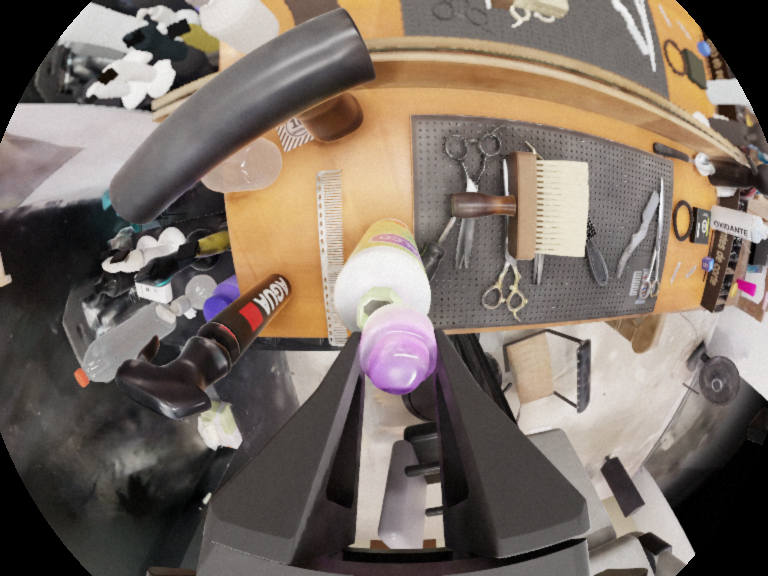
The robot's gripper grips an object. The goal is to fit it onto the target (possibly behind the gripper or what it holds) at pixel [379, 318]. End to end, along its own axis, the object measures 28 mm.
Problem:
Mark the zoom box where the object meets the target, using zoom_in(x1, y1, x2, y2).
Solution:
zoom_in(310, 230, 480, 400)
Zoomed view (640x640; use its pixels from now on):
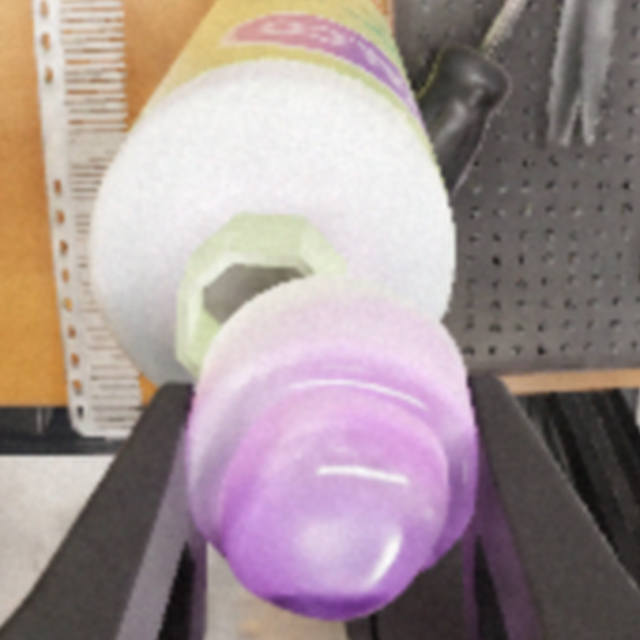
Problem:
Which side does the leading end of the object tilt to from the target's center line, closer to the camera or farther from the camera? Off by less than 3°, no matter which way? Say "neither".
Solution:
neither
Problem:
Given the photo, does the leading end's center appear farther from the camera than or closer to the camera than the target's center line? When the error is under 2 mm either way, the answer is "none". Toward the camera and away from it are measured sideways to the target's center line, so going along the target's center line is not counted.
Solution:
closer
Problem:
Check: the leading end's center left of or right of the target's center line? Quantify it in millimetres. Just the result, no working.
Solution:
right, 8.5 mm
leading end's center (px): [333, 393]
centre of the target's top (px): [260, 333]
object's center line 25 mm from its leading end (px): [329, 536]
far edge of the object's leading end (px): [324, 501]
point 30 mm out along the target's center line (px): [243, 468]
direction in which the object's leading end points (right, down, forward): [0.06, -0.33, 0.94]
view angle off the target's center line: 26.4°
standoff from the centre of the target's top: 20.3 mm
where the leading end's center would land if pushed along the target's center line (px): [332, 311]
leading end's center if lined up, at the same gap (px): [250, 418]
